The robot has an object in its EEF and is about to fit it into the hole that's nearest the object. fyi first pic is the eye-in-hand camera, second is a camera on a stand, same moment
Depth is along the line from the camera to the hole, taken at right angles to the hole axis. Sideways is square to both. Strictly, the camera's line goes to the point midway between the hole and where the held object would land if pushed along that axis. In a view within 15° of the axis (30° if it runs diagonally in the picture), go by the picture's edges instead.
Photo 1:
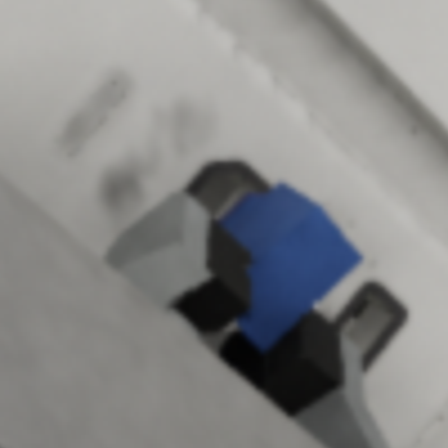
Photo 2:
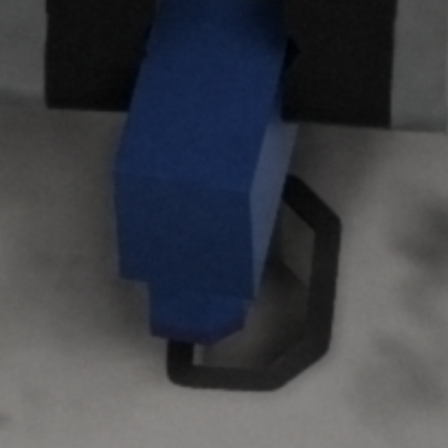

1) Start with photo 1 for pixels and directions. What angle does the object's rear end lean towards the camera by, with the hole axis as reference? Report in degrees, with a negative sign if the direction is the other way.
0
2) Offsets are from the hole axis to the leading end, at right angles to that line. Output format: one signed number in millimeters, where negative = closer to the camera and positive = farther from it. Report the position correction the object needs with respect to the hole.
-3.5
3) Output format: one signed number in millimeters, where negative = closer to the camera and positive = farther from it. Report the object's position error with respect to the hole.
3.5
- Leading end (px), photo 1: x=233, y=234
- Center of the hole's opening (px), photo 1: x=209, y=221
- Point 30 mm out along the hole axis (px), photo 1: x=277, y=258
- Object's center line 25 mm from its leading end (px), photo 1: x=285, y=275
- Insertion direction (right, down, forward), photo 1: [-0.33, -0.21, 0.92]
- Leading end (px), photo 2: x=215, y=263
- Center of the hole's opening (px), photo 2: x=255, y=279
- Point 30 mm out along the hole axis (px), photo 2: x=250, y=99
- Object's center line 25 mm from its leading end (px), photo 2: x=208, y=97
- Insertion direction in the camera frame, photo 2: [0.01, 0.54, 0.84]
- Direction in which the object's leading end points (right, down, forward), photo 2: [0.01, 0.59, 0.81]
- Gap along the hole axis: 3.4 mm
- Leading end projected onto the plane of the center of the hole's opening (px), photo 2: x=216, y=283
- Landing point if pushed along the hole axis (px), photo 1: x=226, y=230
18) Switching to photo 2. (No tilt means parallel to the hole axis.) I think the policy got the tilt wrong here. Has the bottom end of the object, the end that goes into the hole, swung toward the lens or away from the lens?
toward
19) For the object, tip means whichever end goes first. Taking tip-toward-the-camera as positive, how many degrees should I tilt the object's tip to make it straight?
-4 degrees
